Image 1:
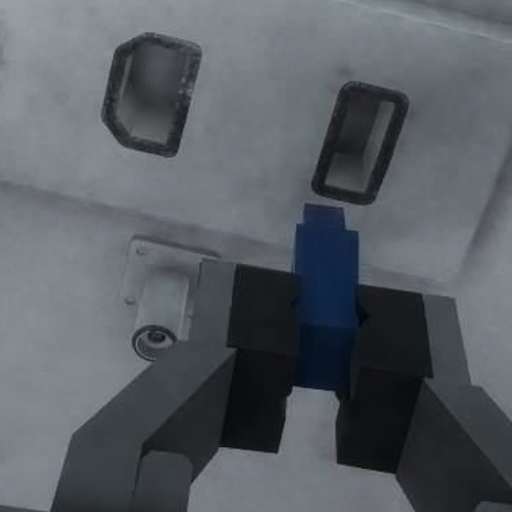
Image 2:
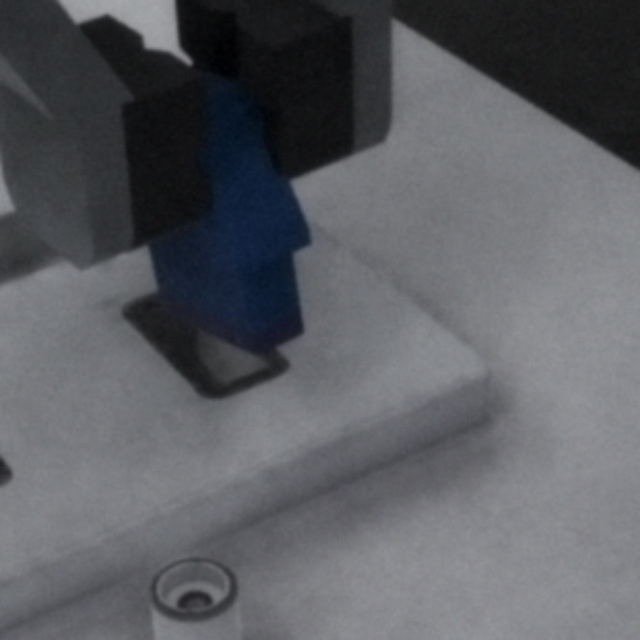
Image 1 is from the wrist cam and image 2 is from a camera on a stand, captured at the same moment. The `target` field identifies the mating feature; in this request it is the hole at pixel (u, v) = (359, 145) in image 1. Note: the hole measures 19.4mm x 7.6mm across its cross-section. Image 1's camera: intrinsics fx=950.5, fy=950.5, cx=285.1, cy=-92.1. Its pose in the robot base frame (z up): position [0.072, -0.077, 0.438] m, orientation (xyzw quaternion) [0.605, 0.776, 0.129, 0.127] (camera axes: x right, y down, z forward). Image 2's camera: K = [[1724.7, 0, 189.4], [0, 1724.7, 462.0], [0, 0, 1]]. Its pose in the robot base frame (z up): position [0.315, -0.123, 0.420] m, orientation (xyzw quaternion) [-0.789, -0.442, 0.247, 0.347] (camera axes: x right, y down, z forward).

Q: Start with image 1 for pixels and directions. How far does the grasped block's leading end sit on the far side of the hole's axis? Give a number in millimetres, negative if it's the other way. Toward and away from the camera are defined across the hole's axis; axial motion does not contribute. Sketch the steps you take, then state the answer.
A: Image 1: leading end at (316, 255), hole at (359, 145)
Image 2: leading end at (232, 322), hole at (203, 336)
Let g be the gap along the axis, d the offset away from image 1's camera, and s the offset to the right in image 1
s ≈ -7.4 mm
In image 1 it looks 17.3 mm out along the axis: 0.57 g + 0.82 d + 0.03 s = 17.3
In image 2 it looks 1.2 mm out along the axis: 0.81 g - 0.43 d + 0.39 s = 1.2
Solving: g = 12.0 mm, d = 13.0 mm
=> 13.0
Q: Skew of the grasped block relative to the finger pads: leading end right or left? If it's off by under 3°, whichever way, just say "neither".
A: neither
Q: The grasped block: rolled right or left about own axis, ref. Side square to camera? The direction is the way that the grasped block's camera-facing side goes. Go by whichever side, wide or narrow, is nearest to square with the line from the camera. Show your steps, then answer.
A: Across its leading end, its midline runs from (297, 253) to (336, 257)
Square to the camera, that would run from (297, 256) to (336, 254)
So it's rolled about 10° right
=> right
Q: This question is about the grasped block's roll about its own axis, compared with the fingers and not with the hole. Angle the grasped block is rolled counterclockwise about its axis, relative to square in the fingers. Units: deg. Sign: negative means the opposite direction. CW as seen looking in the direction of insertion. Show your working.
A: Across its leading end, its midline runs from (297, 253) to (336, 257)
Square in the fingers, that would run from (297, 252) to (336, 258)
So it's rolled about 2° counterclockwise
=> 2
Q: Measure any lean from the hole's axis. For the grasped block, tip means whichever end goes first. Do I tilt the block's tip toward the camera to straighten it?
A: Yes.
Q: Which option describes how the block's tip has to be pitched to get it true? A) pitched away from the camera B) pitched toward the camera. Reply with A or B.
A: B
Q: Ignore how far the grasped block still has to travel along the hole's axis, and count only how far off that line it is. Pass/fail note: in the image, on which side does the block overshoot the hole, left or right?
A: Left
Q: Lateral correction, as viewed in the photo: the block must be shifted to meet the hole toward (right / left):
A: Right
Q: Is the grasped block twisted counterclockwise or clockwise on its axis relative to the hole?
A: counterclockwise
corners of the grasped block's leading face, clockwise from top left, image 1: (304, 202), (343, 207), (329, 306), (290, 302)
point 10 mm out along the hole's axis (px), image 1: (361, 181)
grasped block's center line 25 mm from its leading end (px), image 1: (321, 351)
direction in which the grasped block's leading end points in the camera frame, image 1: [0.01, -0.18, 0.98]
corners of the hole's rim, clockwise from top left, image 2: (138, 309), (191, 289), (272, 364), (216, 387)
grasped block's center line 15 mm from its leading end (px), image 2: (207, 195)
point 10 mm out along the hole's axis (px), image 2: (197, 267)
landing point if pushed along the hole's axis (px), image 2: (239, 408)
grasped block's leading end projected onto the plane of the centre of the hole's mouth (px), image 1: (317, 208)
